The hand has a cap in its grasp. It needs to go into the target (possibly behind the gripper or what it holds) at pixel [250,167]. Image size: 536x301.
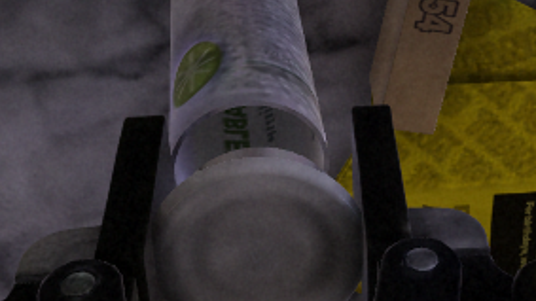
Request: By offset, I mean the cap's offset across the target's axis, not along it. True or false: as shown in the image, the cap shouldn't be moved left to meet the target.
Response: False
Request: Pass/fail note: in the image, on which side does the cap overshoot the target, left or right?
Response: Right
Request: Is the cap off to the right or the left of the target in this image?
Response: The right
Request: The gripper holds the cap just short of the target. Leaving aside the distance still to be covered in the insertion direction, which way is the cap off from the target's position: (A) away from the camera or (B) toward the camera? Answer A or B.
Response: B
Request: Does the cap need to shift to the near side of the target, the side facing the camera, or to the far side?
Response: far
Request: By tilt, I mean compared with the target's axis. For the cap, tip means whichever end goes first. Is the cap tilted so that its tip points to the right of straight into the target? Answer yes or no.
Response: yes
